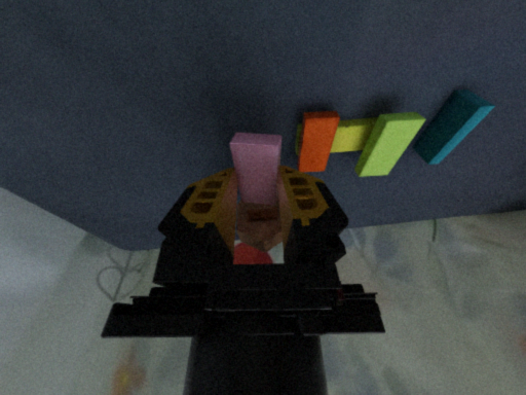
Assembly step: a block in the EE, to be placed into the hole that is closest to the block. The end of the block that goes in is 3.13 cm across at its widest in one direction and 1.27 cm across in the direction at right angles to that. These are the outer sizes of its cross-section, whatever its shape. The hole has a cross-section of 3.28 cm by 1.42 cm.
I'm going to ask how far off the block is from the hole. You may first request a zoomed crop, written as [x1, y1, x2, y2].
[200, 120, 330, 250]
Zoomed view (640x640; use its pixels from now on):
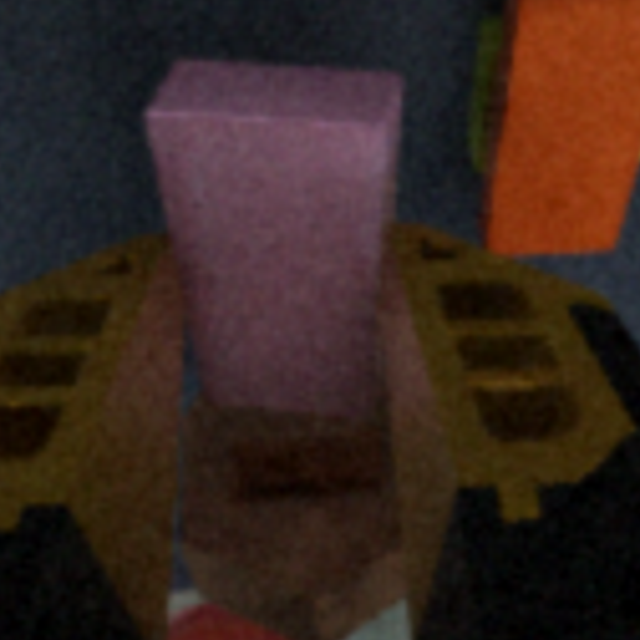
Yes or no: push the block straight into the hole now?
No. Turn the block 11.9 degrees counterclockwise, as seen from its tail end. Then push it straight in.
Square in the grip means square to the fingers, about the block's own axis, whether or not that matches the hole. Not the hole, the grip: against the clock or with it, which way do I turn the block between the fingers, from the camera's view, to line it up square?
against
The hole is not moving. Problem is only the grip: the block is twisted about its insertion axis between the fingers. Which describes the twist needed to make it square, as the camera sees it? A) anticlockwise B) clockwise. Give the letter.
A
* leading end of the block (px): (295, 388)
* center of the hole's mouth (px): (305, 466)
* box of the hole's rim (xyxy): [226, 432, 387, 502]
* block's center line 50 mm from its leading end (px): (281, 168)
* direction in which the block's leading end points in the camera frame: [0.03, 0.61, 0.79]
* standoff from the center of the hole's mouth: 2.70 cm
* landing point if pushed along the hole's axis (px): (304, 465)
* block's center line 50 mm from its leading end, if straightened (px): (270, 172)
